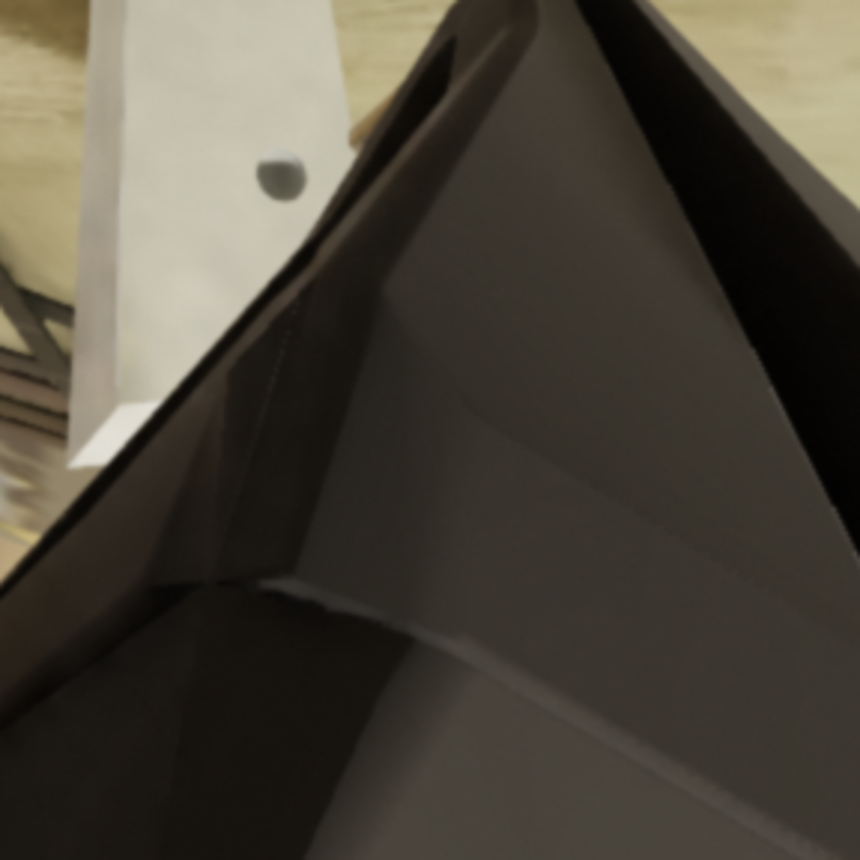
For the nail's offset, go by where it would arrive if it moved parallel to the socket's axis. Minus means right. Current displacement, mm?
-1 mm

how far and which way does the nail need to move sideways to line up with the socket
1 mm left

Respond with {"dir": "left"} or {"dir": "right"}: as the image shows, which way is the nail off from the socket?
{"dir": "right"}

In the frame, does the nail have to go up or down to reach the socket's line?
It has to go up in the frame.

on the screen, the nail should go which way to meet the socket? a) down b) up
b
